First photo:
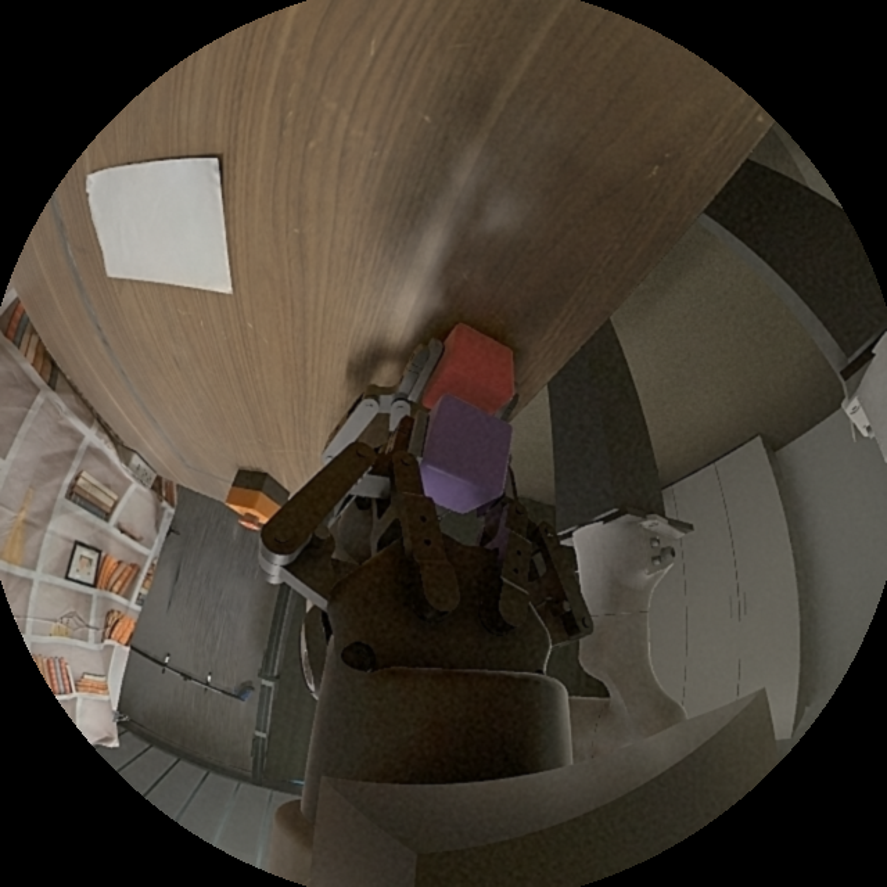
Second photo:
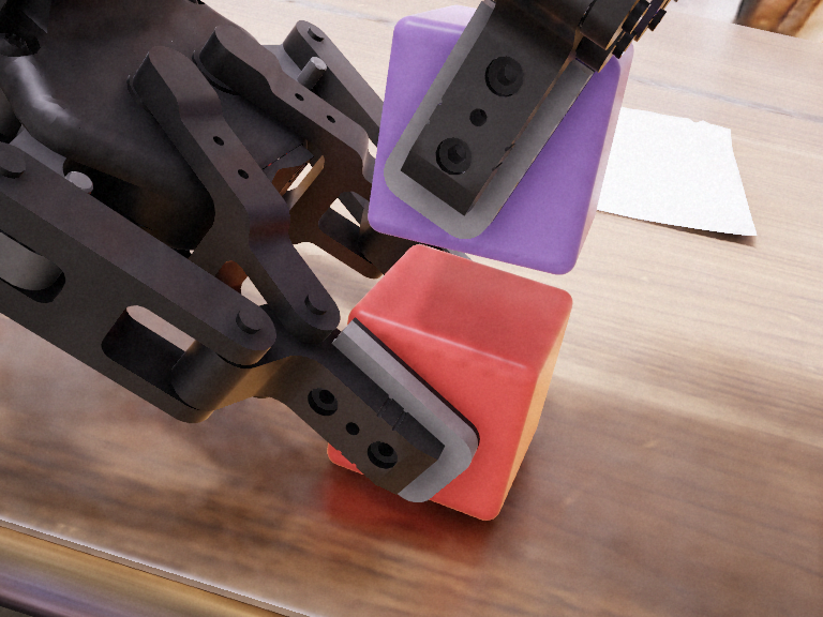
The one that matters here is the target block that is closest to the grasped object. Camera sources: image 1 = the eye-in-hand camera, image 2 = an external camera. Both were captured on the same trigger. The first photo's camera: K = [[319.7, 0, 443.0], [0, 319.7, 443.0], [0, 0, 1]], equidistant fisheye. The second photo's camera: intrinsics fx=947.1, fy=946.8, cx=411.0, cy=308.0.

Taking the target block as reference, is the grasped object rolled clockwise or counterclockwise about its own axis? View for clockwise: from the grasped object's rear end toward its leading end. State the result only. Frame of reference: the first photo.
Counterclockwise
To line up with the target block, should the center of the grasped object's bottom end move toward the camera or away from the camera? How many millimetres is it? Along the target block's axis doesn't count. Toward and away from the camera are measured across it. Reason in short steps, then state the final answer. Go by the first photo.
The first photo: leading end at x=463, y=425, target block at x=465, y=401
The second photo: leading end at x=485, y=228, target block at x=469, y=298
Let g be the gap along the axis, d the offset away from the first photo's camera, and s the offset to the right in the first photo
s ≈ 0.1 mm
In the first photo it looks 13.2 mm out along the axis: 0.77 g + 0.64 d = 13.2
In the second photo it looks 0.1 mm across the axis (right is positive): -0.96 d + 0.27 s = 0.1
Solving: g = 17.2 mm, d = -0.1 mm
=> 0.1 mm away
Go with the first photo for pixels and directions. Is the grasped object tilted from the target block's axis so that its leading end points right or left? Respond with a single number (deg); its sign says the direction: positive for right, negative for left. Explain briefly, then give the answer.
Leading end at x=463, y=425
30 mm back along its center line: x=451, y=472
If it were straight, that would be at x=458, y=473
The difference has a component of 6.7 px left
At about 1.98 px/mm, that's 6.7 / 1.98 = 3.4 mm
Its rear end leans asin(3.4 / 30) = 7° that way, so its leading end points right
=> 7
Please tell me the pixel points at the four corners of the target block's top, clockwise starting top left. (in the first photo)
x=452, y=367, x=514, y=397, x=476, y=429, x=420, y=406
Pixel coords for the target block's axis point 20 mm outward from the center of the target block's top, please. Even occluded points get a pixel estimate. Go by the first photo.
x=462, y=429
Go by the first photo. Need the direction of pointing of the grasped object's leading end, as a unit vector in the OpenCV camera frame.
[0.24, -0.82, 0.51]
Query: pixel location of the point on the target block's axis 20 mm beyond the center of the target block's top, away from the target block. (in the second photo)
x=487, y=216
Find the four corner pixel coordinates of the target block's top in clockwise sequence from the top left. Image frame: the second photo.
x=415, y=239, x=575, y=289, x=535, y=371, x=349, y=308
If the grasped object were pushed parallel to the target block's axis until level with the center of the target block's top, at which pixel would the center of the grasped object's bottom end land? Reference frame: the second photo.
x=469, y=298
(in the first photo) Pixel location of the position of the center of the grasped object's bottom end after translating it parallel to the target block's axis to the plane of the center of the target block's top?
x=466, y=401
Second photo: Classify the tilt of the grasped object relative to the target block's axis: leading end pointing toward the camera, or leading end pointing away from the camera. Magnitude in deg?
6 degrees toward
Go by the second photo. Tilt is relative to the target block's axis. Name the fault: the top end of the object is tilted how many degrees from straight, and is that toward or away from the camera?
6 degrees away from the camera
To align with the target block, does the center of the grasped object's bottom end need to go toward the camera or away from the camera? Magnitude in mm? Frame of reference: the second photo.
0.1 mm away
